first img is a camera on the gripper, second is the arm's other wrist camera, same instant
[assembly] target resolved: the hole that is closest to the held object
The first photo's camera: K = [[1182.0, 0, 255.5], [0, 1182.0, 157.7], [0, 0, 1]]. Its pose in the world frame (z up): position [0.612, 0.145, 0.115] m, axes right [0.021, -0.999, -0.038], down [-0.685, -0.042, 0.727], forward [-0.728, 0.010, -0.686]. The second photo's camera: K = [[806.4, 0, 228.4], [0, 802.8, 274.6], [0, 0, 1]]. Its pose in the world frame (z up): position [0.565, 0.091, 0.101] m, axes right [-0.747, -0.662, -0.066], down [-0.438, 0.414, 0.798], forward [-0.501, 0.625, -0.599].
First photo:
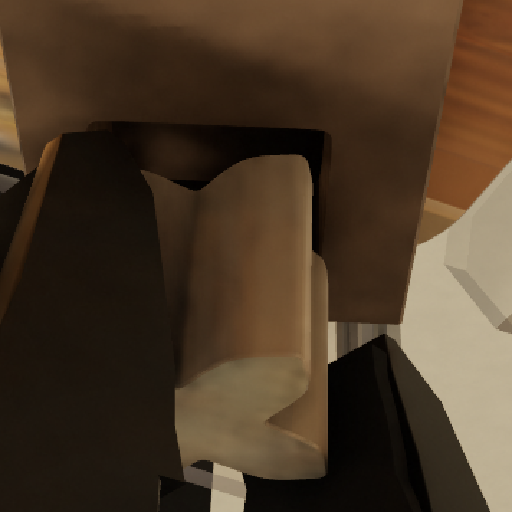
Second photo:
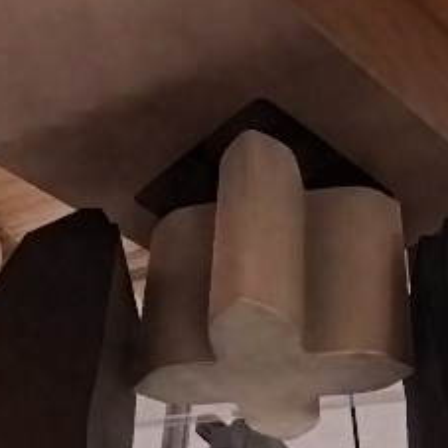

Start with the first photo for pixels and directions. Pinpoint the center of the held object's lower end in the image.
(207, 230)
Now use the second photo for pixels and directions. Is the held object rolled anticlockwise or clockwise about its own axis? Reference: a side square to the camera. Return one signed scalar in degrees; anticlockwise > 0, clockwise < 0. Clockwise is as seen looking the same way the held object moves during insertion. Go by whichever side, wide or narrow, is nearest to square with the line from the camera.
-34
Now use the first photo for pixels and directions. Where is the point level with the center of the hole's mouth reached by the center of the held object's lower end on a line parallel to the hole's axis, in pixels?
(208, 215)
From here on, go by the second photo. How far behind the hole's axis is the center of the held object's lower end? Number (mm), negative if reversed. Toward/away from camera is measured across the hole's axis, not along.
1.5
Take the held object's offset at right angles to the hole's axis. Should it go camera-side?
Yes.
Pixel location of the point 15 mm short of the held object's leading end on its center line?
(269, 312)
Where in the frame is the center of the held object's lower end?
(272, 218)
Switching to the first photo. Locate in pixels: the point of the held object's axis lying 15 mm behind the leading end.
(197, 344)
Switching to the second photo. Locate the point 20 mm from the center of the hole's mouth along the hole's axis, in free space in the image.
(254, 323)
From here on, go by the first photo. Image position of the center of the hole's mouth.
(209, 203)
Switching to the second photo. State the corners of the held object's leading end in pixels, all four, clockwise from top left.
(248, 123), (405, 202), (290, 292), (147, 233)
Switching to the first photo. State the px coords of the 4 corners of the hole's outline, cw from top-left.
(84, 119), (334, 130), (319, 277), (102, 267)
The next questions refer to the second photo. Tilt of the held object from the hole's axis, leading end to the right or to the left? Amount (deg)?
1° left
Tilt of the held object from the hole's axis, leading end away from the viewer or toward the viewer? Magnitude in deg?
1° toward
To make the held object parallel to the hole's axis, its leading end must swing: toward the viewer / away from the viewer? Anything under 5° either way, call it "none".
none
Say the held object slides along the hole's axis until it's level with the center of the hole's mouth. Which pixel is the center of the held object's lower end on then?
(272, 206)
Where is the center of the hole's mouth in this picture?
(261, 198)
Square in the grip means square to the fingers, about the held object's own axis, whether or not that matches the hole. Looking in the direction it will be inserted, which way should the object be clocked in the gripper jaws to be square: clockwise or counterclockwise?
Counterclockwise
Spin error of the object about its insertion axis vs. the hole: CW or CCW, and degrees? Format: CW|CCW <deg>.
CCW 9
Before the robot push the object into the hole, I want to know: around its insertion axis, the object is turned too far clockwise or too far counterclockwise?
Too far counterclockwise
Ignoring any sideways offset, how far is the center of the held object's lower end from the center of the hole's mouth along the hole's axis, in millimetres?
2.2 mm
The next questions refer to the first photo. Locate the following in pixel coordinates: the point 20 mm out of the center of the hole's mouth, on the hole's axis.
(197, 353)
